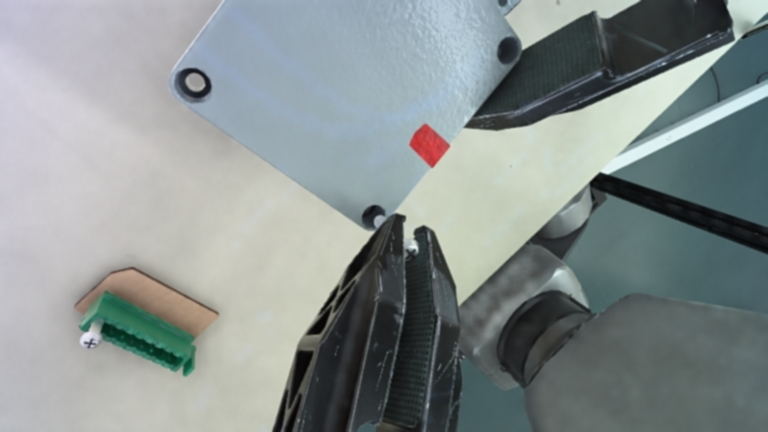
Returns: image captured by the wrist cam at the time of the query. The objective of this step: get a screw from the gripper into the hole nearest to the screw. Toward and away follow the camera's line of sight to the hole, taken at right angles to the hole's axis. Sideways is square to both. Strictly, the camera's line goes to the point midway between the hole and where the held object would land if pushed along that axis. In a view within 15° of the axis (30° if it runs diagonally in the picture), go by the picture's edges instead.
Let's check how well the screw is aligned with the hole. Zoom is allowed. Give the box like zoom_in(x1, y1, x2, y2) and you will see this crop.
zoom_in(320, 180, 420, 280)
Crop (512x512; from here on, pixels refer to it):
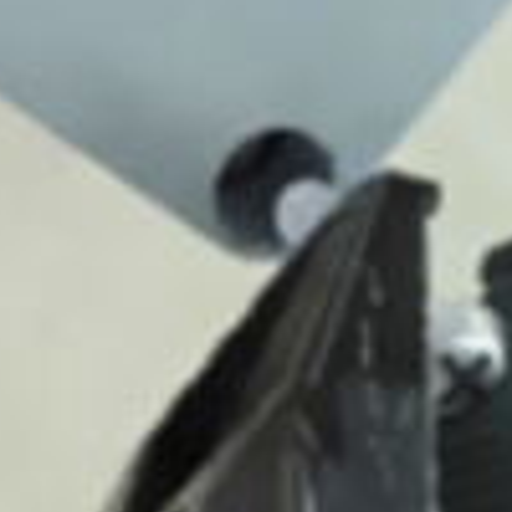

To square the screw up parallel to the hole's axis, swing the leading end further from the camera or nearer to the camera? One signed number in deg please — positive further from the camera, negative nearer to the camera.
0.2

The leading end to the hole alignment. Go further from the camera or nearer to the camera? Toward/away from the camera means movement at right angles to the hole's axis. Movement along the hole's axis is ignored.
nearer

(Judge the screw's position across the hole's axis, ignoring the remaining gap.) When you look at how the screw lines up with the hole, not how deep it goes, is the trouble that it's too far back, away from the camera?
Yes

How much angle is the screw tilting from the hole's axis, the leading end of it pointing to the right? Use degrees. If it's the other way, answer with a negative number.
0.6

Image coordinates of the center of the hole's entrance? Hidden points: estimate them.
(275, 188)

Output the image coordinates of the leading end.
(301, 205)

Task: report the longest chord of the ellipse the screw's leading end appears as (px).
66 px

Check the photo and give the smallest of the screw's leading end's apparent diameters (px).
55 px

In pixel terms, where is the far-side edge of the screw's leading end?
(321, 225)

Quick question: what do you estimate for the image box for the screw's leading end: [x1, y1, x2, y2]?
[270, 175, 332, 235]

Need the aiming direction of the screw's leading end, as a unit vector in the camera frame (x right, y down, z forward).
[-0.38, -0.38, 0.84]

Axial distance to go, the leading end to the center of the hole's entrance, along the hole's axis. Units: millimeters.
1 mm

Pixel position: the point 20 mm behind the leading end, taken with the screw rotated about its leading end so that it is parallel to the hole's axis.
(435, 343)
